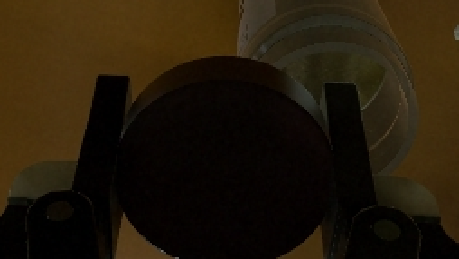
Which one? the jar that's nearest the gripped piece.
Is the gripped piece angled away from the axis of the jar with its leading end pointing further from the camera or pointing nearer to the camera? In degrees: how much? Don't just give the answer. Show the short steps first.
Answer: Leading end at (224, 151)
10 mm back along its center line: (224, 176)
If it were straight, that would be at (223, 176)
The difference has a component of 0.7 px further from the camera
At about 4.32 px/mm, that's 0.7 / 4.32 = 0.2 mm
Its back end leans asin(0.2 / 10) = 1° that way, so its leading end points nearer to the camera
Answer: 1 deg nearer
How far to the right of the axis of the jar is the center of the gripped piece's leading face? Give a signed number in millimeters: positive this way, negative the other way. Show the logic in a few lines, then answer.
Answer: Leading end at (224, 151), jar at (330, 123)
Gap along the axis ≈ 10.8 mm
Pushed straight on, it lands at (225, 127)
Its miss has a component of 104.6 px to the left
Scale that way ≈ 4.51 px/mm
Offset = 104.6 / 4.51 = 23.2 mm
Answer: -23.2
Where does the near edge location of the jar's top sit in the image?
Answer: (326, 41)
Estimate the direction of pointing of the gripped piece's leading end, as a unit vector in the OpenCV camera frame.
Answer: [0.04, -0.45, 0.89]
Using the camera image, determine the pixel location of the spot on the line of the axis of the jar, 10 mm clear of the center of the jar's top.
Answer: (335, 145)
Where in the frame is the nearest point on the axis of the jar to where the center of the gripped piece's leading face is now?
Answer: (335, 146)
